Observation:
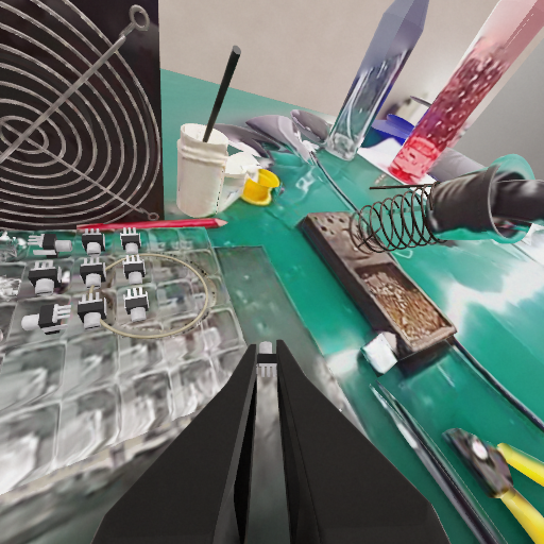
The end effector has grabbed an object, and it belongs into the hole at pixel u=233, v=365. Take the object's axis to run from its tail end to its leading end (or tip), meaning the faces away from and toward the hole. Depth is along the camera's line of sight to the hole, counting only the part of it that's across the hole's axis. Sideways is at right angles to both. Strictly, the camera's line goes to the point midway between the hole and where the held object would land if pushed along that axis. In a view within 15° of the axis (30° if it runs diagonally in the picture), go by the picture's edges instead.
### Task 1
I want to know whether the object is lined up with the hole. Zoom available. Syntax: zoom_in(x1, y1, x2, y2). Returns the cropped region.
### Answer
zoom_in(190, 260, 370, 440)
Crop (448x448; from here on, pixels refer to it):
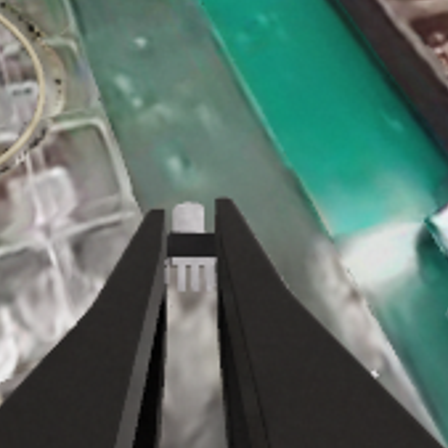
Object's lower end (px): (184, 254)
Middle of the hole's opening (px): (108, 263)
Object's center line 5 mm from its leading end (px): (189, 249)
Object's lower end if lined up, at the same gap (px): (112, 255)
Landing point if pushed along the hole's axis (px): (179, 261)

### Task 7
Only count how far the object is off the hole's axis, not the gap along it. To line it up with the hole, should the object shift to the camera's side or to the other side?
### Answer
the camera's side

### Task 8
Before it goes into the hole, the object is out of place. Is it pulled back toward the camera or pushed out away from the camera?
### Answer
Pushed out

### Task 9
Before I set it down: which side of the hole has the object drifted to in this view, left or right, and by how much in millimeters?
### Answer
Right, 12.0 millimeters

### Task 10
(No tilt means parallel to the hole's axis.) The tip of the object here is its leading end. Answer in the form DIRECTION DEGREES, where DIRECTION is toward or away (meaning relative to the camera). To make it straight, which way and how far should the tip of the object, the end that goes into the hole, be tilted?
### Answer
toward 10.7
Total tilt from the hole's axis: 11.0°
